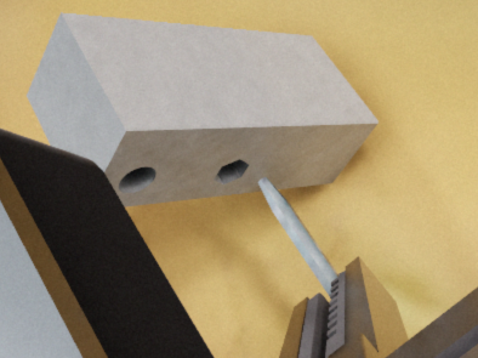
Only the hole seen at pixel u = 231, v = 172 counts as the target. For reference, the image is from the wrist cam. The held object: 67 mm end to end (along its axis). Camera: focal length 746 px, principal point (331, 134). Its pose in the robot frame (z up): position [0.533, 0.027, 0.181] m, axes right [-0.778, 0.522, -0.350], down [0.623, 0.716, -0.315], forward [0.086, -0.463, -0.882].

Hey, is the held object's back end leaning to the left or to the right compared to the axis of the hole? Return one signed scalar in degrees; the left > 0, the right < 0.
-1

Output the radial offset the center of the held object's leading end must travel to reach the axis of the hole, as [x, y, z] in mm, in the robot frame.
[2.8, 0.0, 8.9]

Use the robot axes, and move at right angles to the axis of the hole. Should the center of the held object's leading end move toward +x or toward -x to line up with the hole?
+x

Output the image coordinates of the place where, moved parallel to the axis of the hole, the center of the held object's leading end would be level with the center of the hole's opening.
(259, 175)

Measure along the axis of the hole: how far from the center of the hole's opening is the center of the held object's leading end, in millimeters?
1.6 mm

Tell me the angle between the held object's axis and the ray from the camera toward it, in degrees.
67°

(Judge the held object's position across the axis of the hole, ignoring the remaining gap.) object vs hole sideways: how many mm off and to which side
4.8 mm, right

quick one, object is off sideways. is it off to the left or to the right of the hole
to the right

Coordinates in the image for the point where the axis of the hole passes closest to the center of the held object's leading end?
(235, 177)

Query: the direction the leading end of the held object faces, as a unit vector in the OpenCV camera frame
[-0.55, -0.74, 0.39]

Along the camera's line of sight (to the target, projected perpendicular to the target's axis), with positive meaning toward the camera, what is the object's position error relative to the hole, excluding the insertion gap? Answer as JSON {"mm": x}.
{"mm": -8.0}

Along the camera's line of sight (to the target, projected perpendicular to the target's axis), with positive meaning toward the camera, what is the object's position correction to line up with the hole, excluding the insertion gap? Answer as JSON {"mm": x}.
{"mm": 8.0}

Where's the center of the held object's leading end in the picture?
(262, 180)

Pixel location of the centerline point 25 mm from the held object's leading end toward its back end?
(323, 269)

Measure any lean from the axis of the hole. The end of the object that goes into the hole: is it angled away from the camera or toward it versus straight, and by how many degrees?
Toward the camera, 5°

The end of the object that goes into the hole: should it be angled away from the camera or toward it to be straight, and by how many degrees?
Away from the camera, 5°
